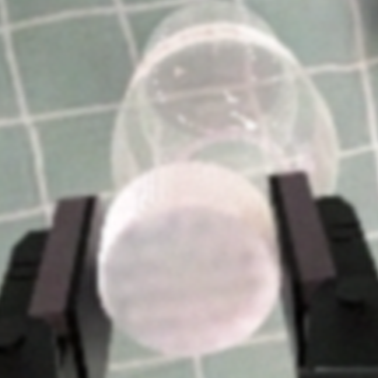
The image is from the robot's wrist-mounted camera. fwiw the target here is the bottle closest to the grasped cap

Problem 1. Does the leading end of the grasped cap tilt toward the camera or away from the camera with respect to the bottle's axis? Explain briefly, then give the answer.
Leading end at [190, 239]
10 mm back along its center line: [190, 270]
If it were straight, that would be at [190, 258]
The difference has a component of 11.6 px away from the camera
At about 5.77 px/mm, that's 11.6 / 5.77 = 2.0 mm
Its back end leans asin(2.0 / 10) = 12° that way, so its leading end points toward the camera
Final answer: toward
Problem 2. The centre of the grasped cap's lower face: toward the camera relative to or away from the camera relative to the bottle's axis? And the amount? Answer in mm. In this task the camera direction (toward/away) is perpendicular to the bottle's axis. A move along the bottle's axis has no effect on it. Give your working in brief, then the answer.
Leading end at [190, 239], bottle at [234, 214]
Gap along the axis ≈ 34.7 mm
Pushed straight on, it lands at [190, 187]
Its miss has a component of 29.9 px toward the camera
Scale that way ≈ 4.59 px/mm
Offset = 29.9 / 4.59 = 6.5 mm
Final answer: toward, 6.5 mm
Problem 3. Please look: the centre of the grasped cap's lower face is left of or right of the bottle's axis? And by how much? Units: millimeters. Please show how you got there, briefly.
Leading end at [190, 239], bottle at [234, 214]
Gap along the axis ≈ 34.7 mm
Pushed straight on, it lands at [190, 187]
Its miss has a component of 41.3 px left
Scale that way ≈ 4.77 px/mm
Offset = 41.3 / 4.77 = 8.7 mm
Final answer: left, 8.7 mm
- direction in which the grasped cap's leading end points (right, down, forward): [-0.10, -0.36, 0.93]
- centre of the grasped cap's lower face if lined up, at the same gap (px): [242, 270]
